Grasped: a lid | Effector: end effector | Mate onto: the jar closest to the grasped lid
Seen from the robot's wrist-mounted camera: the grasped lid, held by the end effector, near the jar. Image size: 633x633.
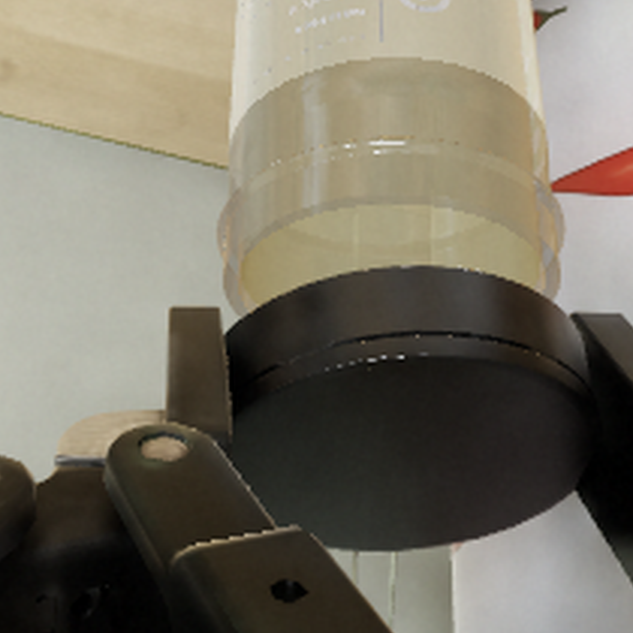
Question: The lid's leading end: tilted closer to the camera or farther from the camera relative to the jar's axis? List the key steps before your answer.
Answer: If it were straight, the lid would be seen about 64° from end-on
It's seen about 57° from end-on
Its rear end leans 64 - 57 = 7° closer to the camera, so its leading end points farther from the camera
So: Farther
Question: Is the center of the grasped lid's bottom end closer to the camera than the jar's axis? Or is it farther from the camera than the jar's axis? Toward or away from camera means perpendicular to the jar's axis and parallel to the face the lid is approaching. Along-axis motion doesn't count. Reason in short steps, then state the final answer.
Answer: Leading end at (389,381), jar at (387,288)
Gap along the axis ≈ 12.5 mm
Pushed straight on, it lands at (386,300)
Its miss has a component of 12.1 px farther from the camera
Scale that way ≈ 3.59 px/mm
Offset = 12.1 / 3.59 = 3.4 mm
So: Farther
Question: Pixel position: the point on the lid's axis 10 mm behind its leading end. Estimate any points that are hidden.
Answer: (398,446)
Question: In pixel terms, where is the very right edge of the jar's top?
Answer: (561,285)
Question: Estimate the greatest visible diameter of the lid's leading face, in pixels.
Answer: 383
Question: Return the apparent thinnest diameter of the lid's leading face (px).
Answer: 207
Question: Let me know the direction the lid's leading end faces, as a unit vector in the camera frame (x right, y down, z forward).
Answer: [0.01, -0.76, 0.65]
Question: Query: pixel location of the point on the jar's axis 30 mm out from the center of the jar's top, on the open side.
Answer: (393,496)
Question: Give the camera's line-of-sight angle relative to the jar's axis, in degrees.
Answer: 60
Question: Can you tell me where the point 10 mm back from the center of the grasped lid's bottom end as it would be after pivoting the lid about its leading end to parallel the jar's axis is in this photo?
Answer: (390,451)
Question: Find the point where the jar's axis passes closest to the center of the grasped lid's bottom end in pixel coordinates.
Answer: (389,370)
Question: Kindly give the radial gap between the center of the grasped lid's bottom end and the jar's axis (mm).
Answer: 3.4
